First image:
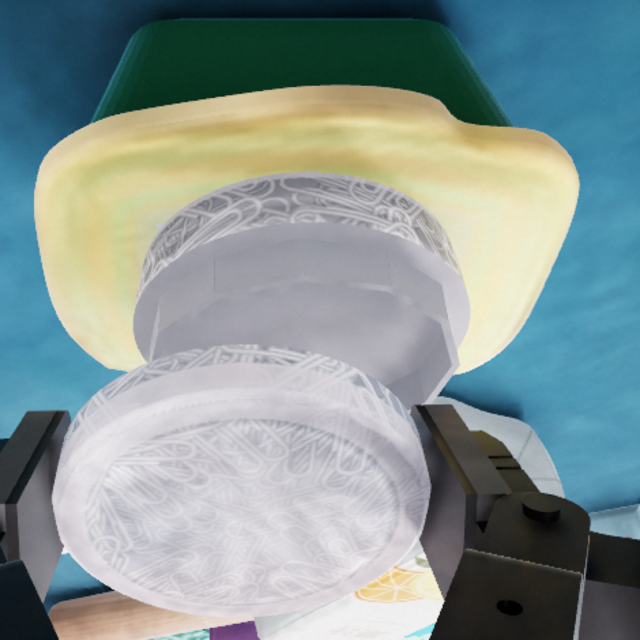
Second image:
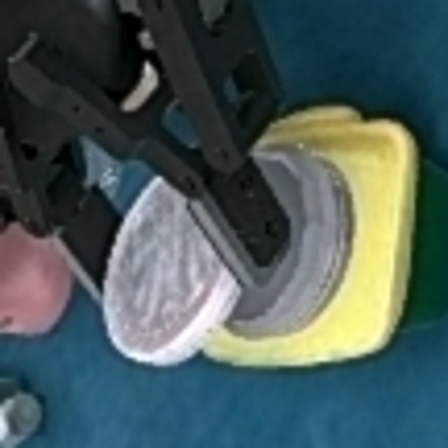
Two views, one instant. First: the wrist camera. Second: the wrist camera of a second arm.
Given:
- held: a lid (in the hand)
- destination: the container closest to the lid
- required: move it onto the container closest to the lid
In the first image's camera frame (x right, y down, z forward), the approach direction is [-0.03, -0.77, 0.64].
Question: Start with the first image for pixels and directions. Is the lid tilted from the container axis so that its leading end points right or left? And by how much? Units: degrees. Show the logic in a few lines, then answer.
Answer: Leading end at (243, 473)
10 mm back along its center line: (243, 523)
If it were straight, that would be at (243, 529)
The difference has a component of 1.1 px right
At about 6.05 px/mm, that's 1.1 / 6.05 = 0.2 mm
Its rear end leans asin(0.2 / 10) = 1° that way, so its leading end points left
=> left, 1 degree

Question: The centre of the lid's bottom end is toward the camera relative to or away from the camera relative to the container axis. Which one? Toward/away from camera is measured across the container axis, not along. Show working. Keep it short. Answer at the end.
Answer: The first image: leading end at (243, 473), container at (304, 371)
The second image: leading end at (186, 263), container at (246, 238)
Let g be the gap along the axis, d the offset away from the first image's camera, and s the offset to the right in the first image
s ≈ -11.3 mm
In the first image it looks 16.9 mm out along the axis: 0.85 g + 0.52 d + 0.02 s = 16.9
In the second image it looks 9.1 mm across the axis (down is positive): 0.97 d - 0.23 s = 9.1
Solving: g = 16.0 mm, d = 6.7 mm
=> away

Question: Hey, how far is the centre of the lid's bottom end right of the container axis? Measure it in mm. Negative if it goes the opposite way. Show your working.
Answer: Leading end at (243, 473), container at (304, 371)
Gap along the axis ≈ 16.0 mm
Pushed straight on, it lands at (242, 392)
Its miss has a component of 61.7 px left
Scale that way ≈ 5.47 px/mm
Offset = 61.7 / 5.47 = 11.3 mm
=> -11.3

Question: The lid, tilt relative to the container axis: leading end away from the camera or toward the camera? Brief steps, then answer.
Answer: Leading end at (243, 473)
10 mm back along its center line: (243, 523)
If it were straight, that would be at (243, 529)
The difference has a component of 5.0 px toward the camera
At about 2.34 px/mm, that's 5.0 / 2.34 = 2.1 mm
Its rear end leans asin(2.1 / 10) = 12° that way, so its leading end points away from the camera
=> away
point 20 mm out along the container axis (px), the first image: (310, 476)
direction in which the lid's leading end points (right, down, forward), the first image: [-0.04, -0.61, 0.79]
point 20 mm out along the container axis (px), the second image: (202, 233)
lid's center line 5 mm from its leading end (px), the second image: (176, 258)
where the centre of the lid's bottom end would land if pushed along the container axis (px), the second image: (221, 265)
